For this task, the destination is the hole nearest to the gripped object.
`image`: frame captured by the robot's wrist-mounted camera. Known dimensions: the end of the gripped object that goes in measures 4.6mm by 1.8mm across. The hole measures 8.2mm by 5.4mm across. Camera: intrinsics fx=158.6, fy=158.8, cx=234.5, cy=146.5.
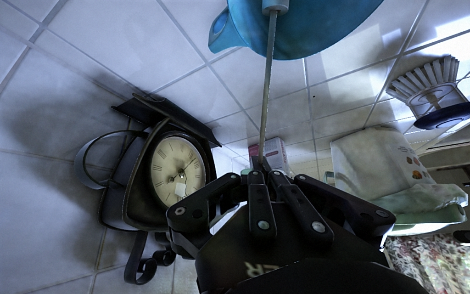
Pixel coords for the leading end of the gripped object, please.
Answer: (273, 10)
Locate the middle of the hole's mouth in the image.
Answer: (274, 11)
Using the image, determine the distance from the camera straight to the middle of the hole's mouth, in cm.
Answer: 15.6 cm
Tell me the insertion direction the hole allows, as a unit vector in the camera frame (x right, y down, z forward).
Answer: [0.02, -0.94, -0.35]
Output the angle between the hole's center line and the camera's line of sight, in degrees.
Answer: 70 deg
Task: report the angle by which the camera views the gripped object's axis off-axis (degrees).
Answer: 69 deg
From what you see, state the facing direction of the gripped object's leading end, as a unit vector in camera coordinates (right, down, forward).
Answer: [0.03, -0.94, -0.33]
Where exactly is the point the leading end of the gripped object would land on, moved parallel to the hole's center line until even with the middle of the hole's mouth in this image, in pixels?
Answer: (274, 8)
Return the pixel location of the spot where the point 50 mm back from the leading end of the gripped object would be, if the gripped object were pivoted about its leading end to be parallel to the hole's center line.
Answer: (267, 85)
